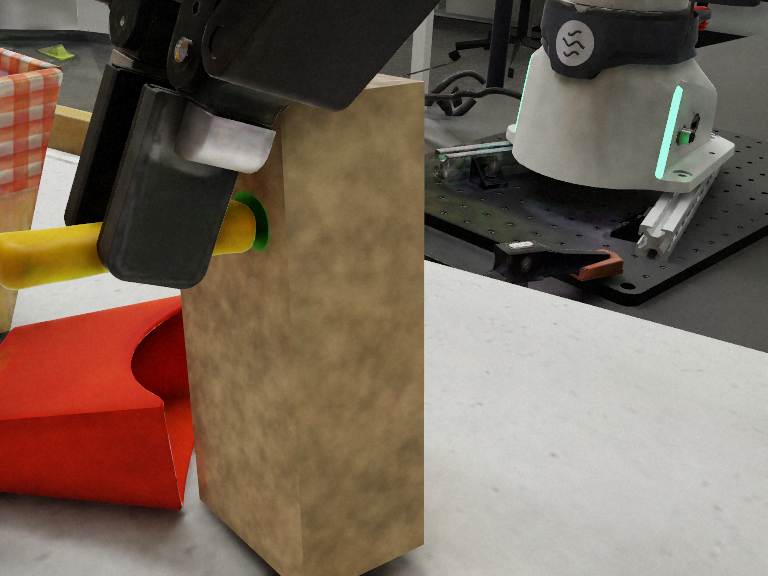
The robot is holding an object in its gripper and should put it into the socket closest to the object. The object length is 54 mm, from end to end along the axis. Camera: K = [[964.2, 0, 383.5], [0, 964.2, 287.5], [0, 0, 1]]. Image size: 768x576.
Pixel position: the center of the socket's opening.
(250, 220)
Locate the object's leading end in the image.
(246, 223)
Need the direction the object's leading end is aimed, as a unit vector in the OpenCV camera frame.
[0.80, -0.17, 0.58]
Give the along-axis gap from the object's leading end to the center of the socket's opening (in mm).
2.3 mm
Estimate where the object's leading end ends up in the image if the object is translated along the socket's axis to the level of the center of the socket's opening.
(255, 221)
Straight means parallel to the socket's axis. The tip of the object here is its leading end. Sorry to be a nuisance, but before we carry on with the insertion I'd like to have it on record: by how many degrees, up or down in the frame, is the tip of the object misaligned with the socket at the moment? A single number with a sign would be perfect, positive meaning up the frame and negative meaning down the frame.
-2.8°
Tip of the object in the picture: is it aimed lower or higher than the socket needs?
lower
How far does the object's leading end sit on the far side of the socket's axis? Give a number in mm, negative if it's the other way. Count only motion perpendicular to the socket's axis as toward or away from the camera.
-2.3
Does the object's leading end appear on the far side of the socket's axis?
no
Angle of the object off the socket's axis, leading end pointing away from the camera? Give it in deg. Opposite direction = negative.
0.8
